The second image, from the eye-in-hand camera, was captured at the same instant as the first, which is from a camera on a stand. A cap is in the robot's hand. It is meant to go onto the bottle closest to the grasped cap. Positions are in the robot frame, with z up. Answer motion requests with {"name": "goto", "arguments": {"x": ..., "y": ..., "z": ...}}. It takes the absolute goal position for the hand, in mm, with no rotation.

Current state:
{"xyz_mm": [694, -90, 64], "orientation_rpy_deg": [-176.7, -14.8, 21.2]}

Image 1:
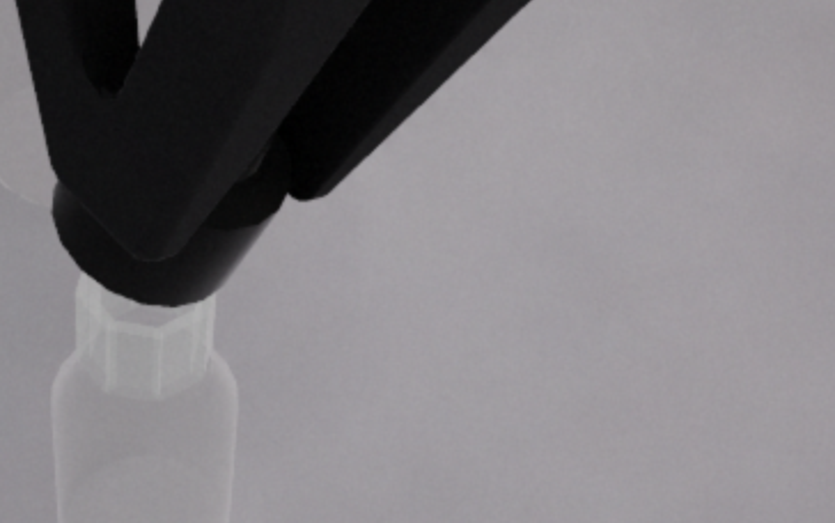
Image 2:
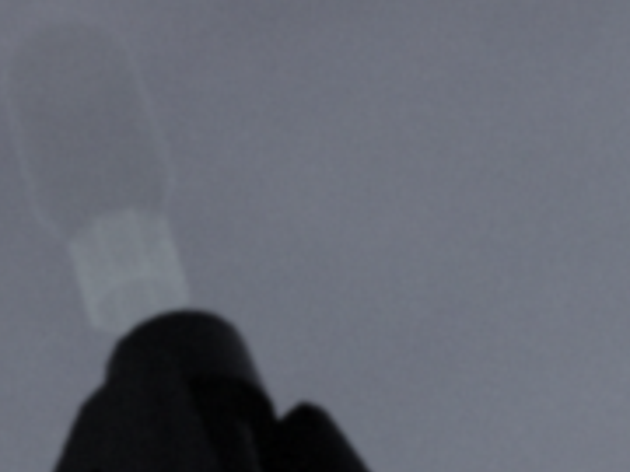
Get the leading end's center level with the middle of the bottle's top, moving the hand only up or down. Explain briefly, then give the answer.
Now at [694, -90, 64]
Move by [0, 0, -11]
x: 694 + 0 = 694
y: -90 + 0 = -90
z: 64 - 11 = 53
Final answer: {"name": "goto", "arguments": {"x": 694, "y": -90, "z": 53}}
